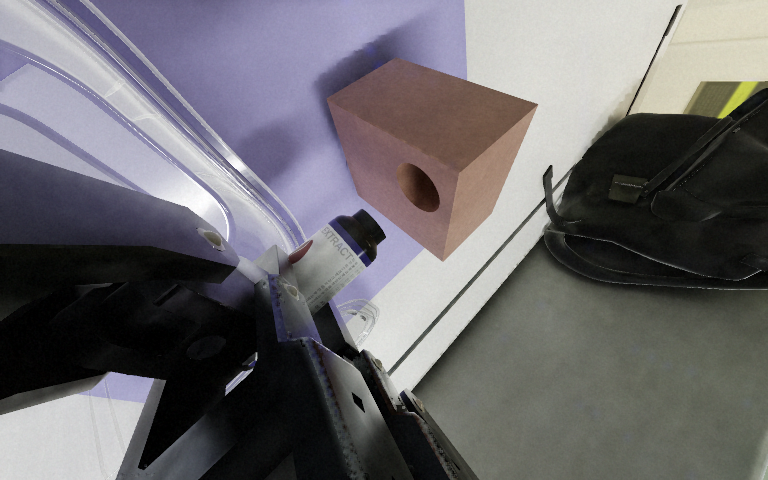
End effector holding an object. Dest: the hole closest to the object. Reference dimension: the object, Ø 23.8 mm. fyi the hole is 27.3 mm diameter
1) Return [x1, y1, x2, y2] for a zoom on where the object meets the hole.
[260, 80, 480, 300]
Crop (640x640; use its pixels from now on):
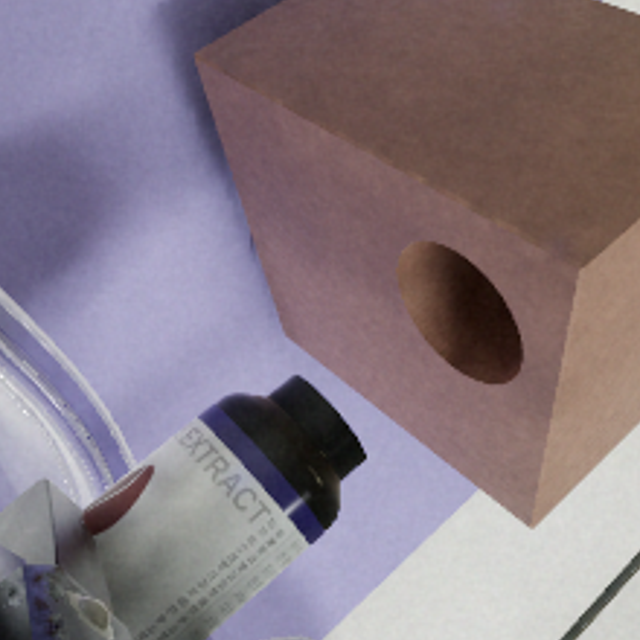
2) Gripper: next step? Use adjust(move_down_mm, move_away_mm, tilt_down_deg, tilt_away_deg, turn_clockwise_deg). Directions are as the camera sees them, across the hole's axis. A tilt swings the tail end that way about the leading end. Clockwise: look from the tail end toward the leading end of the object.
adjust(0.6, 5.2, -1, -6, 0)
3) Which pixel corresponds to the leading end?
(328, 418)
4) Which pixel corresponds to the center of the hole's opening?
(456, 316)
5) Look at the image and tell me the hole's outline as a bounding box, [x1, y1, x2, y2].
[397, 240, 522, 384]
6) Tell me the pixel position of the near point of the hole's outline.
(494, 285)
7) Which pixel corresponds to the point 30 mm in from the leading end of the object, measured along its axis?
(163, 558)
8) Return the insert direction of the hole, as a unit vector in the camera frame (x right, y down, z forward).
[0.72, -0.63, 0.28]
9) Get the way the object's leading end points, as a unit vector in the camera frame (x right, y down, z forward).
[0.74, -0.65, 0.17]
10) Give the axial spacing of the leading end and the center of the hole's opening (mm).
29 mm
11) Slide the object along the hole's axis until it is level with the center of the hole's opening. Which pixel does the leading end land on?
(467, 302)
